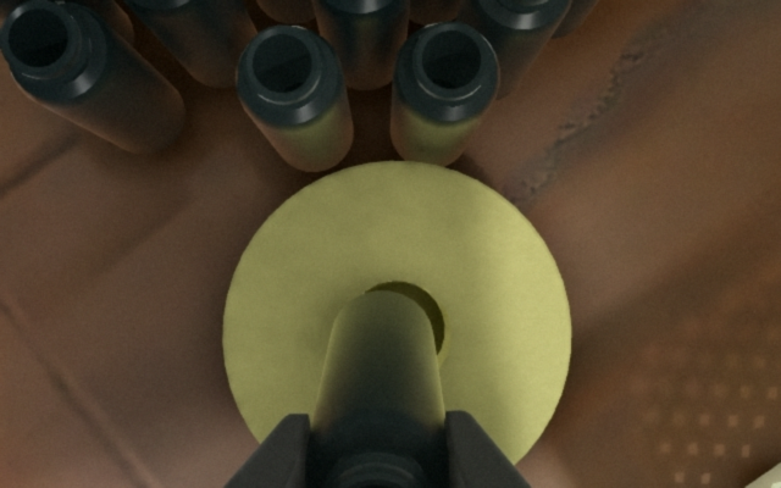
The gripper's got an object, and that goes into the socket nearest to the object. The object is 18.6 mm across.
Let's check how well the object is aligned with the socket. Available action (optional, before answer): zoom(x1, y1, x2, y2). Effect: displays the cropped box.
zoom(200, 158, 530, 488)
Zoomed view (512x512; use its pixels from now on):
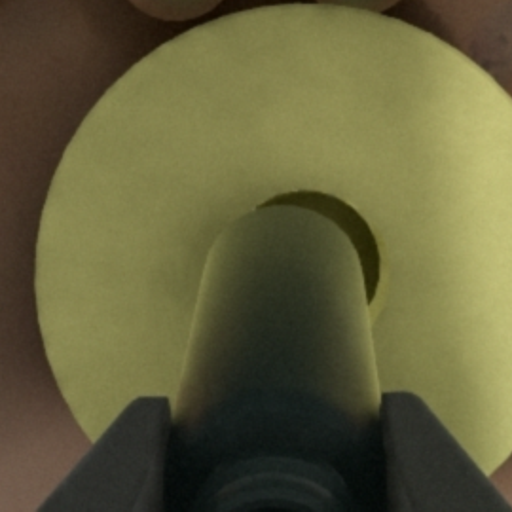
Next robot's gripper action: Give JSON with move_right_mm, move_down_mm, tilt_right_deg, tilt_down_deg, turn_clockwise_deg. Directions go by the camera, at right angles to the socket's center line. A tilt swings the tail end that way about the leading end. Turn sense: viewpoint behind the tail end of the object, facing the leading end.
{"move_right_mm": 3.0, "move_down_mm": -0.1, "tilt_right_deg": 1, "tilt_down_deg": -15, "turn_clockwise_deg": 0}
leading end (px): [283, 279]
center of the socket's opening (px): [306, 273]
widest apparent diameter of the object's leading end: 159 px
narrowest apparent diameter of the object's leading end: 151 px
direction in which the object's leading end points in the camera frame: [0.00, -0.22, 0.98]
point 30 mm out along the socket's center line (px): [311, 289]
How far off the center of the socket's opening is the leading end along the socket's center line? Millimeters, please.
Hard to tell from nearly end-on: roughly 6 to 24 mm. A look from the side would help.
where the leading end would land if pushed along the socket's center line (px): [283, 274]
